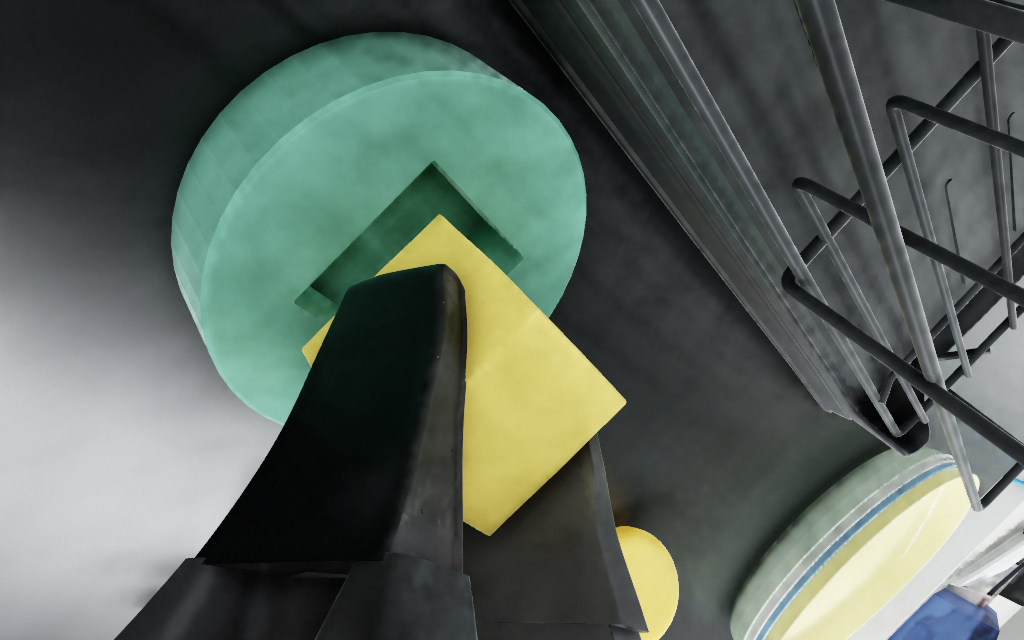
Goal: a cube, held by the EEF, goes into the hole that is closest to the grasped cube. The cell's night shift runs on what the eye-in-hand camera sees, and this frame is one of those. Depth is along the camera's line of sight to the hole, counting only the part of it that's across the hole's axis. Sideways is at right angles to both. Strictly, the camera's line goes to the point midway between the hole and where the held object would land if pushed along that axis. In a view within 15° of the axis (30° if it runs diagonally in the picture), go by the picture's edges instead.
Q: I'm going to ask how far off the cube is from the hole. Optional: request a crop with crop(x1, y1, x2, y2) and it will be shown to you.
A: crop(120, 0, 640, 520)
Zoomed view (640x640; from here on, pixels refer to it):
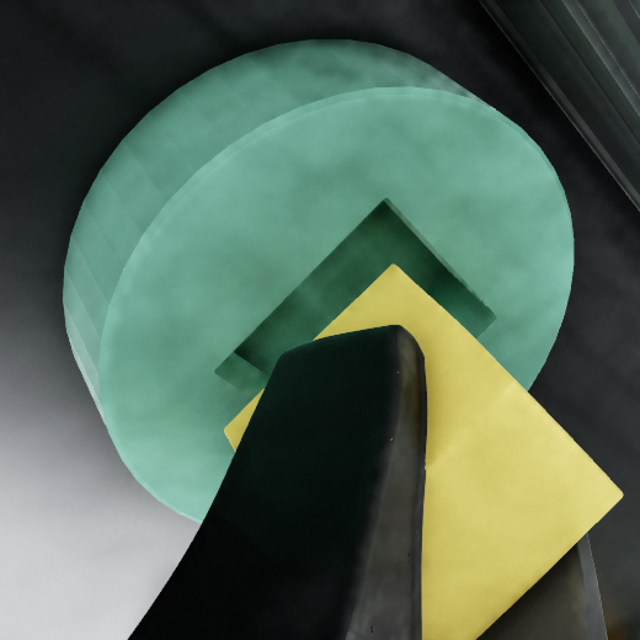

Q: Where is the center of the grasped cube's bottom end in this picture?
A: (373, 400)

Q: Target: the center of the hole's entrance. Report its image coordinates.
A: (368, 342)

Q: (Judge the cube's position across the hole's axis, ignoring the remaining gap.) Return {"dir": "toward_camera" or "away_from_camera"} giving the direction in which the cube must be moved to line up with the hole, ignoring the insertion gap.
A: {"dir": "toward_camera"}

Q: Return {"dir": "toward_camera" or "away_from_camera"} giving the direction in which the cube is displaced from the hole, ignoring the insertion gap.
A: {"dir": "away_from_camera"}

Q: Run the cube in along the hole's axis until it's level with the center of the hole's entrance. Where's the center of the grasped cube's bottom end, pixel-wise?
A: (352, 374)

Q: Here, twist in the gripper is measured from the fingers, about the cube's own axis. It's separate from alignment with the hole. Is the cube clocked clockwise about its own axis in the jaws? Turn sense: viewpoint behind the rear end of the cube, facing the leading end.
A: yes

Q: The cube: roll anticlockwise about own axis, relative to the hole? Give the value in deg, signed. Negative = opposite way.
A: -1

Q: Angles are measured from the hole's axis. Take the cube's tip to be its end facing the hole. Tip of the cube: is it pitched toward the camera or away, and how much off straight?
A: Away, 3°

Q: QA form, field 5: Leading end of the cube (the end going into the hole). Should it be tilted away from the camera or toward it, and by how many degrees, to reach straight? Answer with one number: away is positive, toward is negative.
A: -3°

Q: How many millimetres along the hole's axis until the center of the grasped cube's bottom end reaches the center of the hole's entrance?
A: 7.5 mm

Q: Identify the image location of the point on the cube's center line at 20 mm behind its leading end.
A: (434, 474)

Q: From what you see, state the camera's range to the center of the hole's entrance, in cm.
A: 15.0 cm

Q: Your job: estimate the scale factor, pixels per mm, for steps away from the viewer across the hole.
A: 4.6

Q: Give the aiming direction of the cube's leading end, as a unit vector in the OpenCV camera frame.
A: [-0.51, -0.52, 0.68]

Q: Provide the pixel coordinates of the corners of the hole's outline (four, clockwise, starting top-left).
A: (385, 195), (498, 316), (353, 463), (212, 372)
